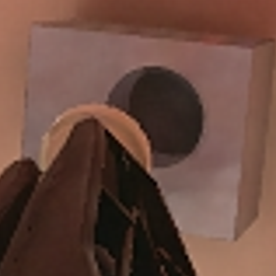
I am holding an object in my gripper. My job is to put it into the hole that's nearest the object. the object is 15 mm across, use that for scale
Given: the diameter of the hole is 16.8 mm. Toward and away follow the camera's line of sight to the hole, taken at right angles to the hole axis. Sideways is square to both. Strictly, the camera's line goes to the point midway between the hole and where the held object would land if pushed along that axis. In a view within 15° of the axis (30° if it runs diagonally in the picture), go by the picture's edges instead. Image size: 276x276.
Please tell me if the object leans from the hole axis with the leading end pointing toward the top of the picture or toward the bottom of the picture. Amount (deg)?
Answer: Can't tell exactly from this view: somewhere between 17° up and 14° down. I'd look again from closer, or from another side.
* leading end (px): (98, 155)
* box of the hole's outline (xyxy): [104, 66, 204, 168]
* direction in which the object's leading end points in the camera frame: [0.23, -0.33, 0.91]
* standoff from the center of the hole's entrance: 31 mm
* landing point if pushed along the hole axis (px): (157, 126)
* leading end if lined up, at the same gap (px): (93, 144)
